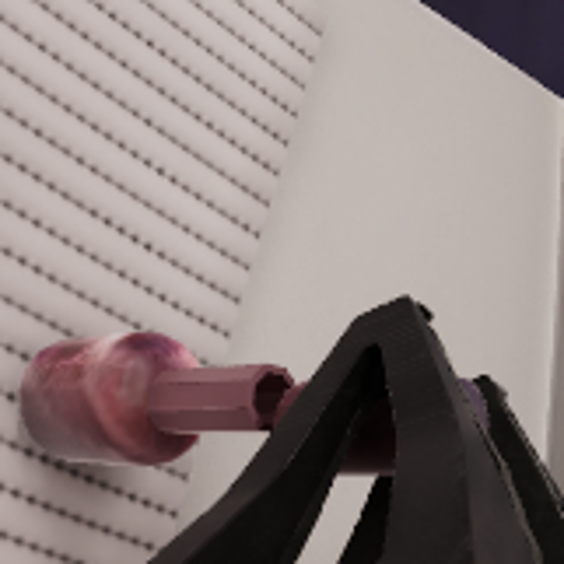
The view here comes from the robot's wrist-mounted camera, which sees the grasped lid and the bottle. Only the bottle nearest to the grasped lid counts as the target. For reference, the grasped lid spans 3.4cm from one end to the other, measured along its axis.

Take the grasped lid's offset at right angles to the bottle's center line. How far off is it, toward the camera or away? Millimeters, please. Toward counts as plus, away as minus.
-3 mm
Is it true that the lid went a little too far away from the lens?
Yes
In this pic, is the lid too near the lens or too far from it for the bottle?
Too far
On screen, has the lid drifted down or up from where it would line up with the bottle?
Down
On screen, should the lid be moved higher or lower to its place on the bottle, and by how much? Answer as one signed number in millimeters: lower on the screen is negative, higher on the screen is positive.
+5 mm
